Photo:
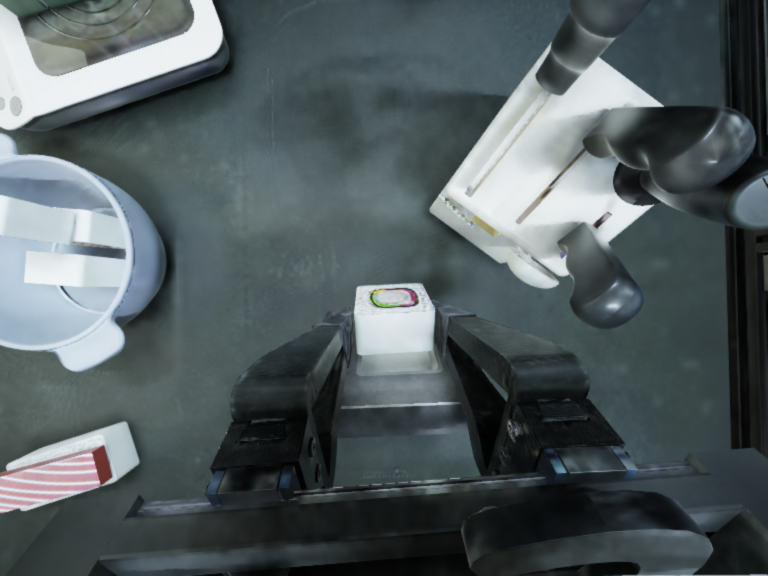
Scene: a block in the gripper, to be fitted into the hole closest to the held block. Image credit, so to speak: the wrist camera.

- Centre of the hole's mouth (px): [397, 347]
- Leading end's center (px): [392, 333]
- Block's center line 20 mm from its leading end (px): [392, 300]
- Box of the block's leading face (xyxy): [356, 315, 435, 356]
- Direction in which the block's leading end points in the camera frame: [0.02, 0.92, 0.39]
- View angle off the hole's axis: 54°
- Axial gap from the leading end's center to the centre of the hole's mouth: 10.7 mm
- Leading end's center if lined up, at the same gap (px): [397, 331]
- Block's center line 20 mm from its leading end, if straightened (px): [392, 300]
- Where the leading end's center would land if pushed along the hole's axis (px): [392, 349]
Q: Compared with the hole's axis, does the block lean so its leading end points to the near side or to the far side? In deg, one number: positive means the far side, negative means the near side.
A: -1
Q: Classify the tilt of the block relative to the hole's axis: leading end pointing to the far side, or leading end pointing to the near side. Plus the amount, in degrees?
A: Near side, 1°
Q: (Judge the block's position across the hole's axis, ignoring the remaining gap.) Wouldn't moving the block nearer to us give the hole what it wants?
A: No
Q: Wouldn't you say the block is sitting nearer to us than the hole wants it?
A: Yes
